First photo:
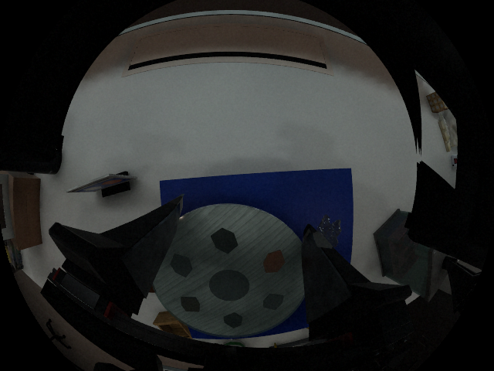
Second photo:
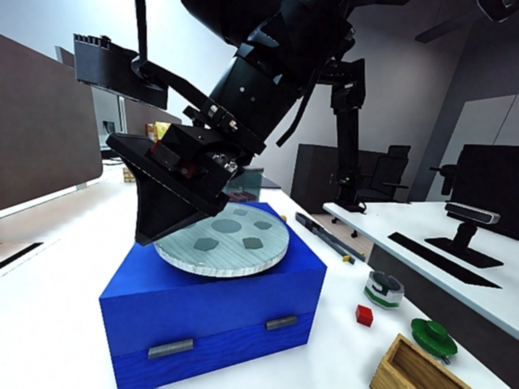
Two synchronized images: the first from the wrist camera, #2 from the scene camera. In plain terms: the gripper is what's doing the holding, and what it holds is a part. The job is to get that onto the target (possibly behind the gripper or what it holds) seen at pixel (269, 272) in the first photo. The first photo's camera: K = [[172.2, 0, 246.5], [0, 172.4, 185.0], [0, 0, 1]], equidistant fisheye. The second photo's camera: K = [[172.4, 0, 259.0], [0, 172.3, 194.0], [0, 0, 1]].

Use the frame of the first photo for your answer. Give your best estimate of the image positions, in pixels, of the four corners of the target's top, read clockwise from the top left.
(158, 180), (351, 167), (340, 316), (191, 338)
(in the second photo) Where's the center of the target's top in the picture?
(224, 226)
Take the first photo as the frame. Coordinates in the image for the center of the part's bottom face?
(229, 281)
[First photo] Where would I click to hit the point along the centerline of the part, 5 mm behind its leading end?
(229, 285)
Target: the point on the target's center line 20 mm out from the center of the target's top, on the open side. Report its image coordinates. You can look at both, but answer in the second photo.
(225, 211)
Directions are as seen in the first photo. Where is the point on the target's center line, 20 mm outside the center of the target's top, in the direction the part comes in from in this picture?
(273, 284)
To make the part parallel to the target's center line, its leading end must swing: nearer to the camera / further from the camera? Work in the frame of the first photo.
Further
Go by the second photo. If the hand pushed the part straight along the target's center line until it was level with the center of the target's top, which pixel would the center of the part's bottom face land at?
(225, 242)
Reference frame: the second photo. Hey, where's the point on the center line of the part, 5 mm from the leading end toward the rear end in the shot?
(226, 226)
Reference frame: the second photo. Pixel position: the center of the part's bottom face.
(226, 231)
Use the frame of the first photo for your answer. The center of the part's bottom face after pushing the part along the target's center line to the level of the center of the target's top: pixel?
(229, 274)
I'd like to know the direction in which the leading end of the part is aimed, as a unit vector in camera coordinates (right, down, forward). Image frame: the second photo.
[-0.15, 0.95, 0.27]
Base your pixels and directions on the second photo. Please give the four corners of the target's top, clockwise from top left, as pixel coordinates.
(161, 202), (267, 202), (328, 266), (96, 299)
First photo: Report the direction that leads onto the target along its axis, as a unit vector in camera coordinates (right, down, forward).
[-0.06, 0.01, 1.00]
